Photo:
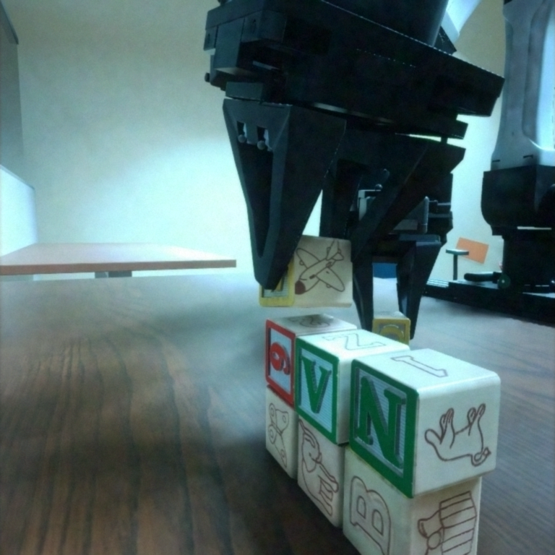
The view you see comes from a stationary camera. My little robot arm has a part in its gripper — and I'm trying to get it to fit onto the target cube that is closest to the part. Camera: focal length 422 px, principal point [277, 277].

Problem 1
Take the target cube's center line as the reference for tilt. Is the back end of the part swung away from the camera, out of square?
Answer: Yes
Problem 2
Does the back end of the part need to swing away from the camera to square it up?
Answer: No
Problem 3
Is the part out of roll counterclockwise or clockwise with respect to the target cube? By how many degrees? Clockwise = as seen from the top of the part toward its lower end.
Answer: Counterclockwise, 5.2°
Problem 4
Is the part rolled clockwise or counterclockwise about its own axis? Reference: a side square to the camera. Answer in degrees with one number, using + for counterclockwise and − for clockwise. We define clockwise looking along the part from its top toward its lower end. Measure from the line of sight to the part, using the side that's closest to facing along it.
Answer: 33.0
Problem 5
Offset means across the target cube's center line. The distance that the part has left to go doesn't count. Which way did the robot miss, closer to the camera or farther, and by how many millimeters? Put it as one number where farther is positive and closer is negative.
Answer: +5.5 mm
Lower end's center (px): [304, 307]
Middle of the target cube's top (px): [310, 321]
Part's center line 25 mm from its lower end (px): [304, 251]
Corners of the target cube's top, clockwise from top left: [265, 317], [323, 312], [358, 325], [294, 332]
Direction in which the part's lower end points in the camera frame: [-0.02, 1.00, -0.08]
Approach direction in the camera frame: [-0.01, 0.99, 0.12]
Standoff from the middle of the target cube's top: 5.2 mm
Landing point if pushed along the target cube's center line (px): [303, 318]
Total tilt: 11.6°
